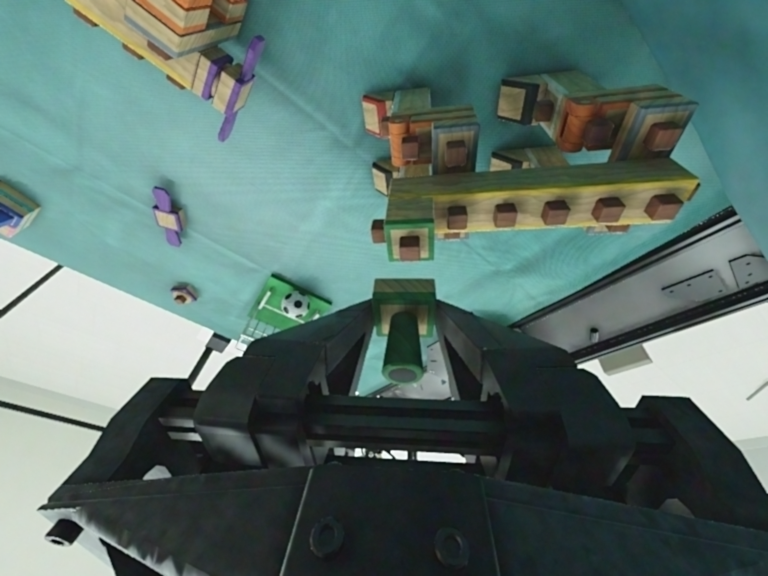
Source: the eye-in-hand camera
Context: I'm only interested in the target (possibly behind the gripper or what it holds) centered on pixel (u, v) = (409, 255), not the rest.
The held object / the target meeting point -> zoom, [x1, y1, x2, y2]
[300, 230, 460, 390]
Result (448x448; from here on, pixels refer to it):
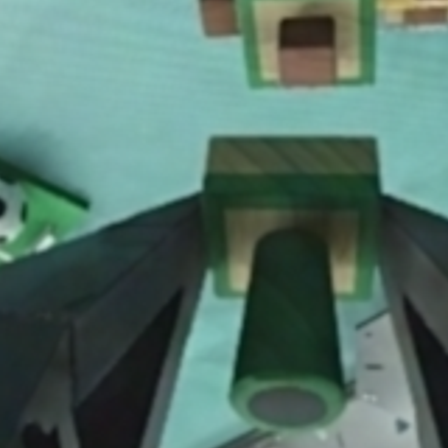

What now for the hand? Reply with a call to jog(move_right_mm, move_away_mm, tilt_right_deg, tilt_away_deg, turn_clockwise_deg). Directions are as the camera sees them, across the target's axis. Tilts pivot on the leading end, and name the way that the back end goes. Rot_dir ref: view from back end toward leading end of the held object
jog(1.6, -1.9, -1, 1, -3)

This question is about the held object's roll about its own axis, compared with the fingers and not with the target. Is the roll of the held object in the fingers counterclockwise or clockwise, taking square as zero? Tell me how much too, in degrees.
0.3 degrees counterclockwise
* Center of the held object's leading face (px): (293, 190)
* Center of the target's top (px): (306, 70)
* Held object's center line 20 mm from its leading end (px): (291, 270)
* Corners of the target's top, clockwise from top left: (276, 49), (334, 46), (336, 91), (280, 92)
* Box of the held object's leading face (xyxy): [207, 130, 379, 242]
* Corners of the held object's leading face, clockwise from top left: (207, 130), (379, 131), (369, 242), (219, 240)
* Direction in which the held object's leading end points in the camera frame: [0.07, -0.71, 0.71]
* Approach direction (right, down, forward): [0.09, -0.72, 0.69]
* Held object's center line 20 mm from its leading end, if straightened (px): (288, 272)
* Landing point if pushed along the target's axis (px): (299, 76)
